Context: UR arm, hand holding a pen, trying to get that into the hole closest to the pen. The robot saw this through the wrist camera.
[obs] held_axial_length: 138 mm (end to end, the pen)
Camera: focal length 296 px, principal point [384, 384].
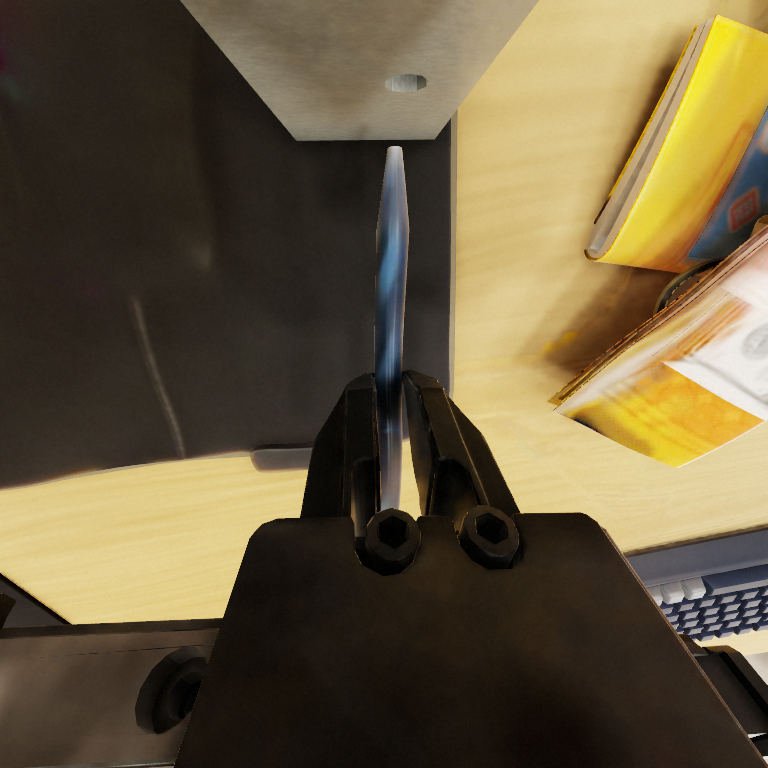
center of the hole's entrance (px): [406, 83]
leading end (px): [394, 148]
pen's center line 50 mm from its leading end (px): [392, 331]
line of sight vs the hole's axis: 73°
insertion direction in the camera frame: [-0.02, -0.88, -0.47]
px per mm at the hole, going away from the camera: 1.7
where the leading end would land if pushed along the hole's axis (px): [394, 84]
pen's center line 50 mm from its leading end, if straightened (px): [394, 327]

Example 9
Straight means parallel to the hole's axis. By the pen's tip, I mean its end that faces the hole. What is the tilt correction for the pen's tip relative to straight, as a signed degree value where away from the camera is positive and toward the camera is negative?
-6°

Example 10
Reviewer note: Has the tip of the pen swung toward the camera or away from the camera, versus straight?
The tip has swung 6° away from the camera.

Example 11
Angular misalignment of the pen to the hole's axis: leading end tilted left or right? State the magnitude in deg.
right, 1°

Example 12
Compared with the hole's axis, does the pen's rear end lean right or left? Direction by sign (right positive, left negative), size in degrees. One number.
-1

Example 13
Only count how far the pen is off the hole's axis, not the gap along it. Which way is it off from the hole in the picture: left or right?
Left

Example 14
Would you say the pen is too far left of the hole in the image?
Yes
